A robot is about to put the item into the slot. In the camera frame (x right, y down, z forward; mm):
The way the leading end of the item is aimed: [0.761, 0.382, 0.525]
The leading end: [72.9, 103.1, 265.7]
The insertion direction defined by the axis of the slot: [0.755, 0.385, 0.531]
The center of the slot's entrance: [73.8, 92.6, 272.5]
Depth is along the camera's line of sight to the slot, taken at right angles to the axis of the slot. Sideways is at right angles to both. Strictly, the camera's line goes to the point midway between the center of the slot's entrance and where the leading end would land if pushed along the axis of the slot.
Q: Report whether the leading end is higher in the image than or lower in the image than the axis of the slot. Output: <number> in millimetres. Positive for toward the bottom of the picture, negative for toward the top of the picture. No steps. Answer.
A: 12

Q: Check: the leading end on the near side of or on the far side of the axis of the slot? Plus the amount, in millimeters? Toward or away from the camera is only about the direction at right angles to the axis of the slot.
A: 5 mm to the near side

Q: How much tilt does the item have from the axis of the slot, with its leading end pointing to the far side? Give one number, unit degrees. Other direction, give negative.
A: -0.5

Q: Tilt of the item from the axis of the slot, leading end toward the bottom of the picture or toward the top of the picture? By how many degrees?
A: 0.2 deg up
